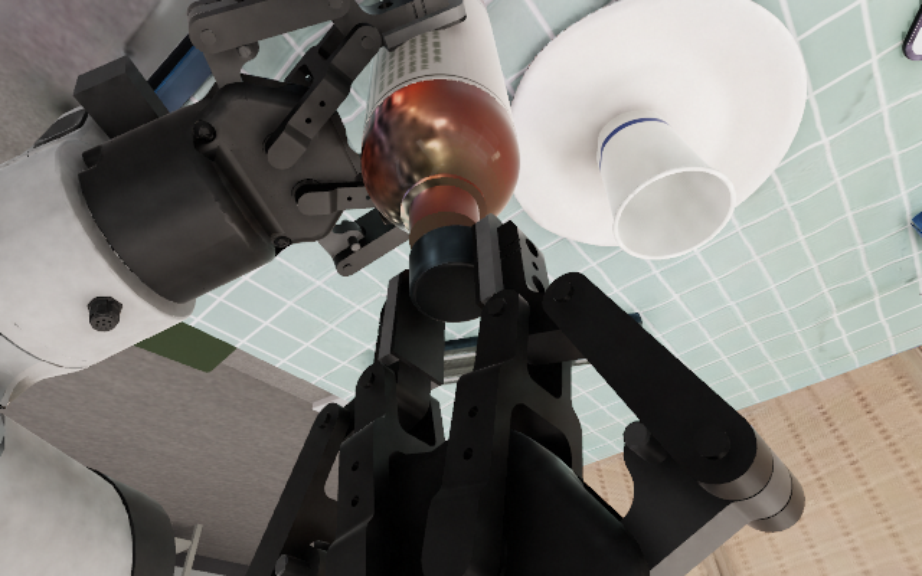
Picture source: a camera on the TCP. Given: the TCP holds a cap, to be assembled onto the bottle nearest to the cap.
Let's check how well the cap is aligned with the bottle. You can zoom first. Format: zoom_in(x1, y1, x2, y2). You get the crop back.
zoom_in(390, 150, 540, 300)
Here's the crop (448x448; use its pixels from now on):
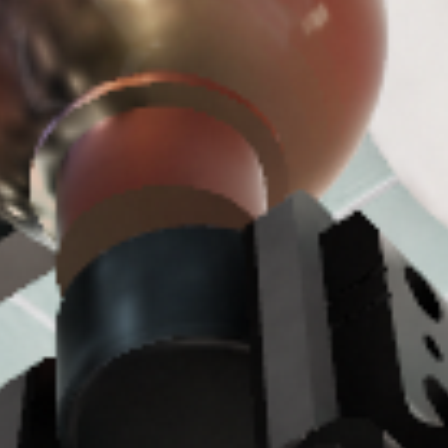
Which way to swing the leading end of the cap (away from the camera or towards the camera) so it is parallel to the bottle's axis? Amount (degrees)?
away, 0.1°
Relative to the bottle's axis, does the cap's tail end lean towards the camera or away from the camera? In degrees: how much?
away, 0.1°
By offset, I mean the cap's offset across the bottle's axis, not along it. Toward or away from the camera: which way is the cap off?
Away from the camera
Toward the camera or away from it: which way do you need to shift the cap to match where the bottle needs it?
Toward
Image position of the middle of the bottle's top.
(164, 270)
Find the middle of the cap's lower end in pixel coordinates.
(191, 326)
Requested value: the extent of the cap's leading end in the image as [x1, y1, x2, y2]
[55, 223, 326, 417]
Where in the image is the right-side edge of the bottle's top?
(274, 263)
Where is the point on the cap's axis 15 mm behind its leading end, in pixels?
(199, 425)
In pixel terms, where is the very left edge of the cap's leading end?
(55, 336)
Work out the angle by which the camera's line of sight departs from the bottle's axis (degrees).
42.5°
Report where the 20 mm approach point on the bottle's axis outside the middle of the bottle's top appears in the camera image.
(171, 398)
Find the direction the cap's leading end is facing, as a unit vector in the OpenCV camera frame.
[-0.07, -0.74, 0.67]
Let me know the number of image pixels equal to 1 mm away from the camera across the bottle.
6.5
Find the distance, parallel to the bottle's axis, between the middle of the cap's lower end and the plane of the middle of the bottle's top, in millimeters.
6.5 mm
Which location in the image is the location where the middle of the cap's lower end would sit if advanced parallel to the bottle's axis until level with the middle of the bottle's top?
(188, 287)
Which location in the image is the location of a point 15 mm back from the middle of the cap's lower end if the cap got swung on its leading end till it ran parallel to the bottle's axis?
(198, 425)
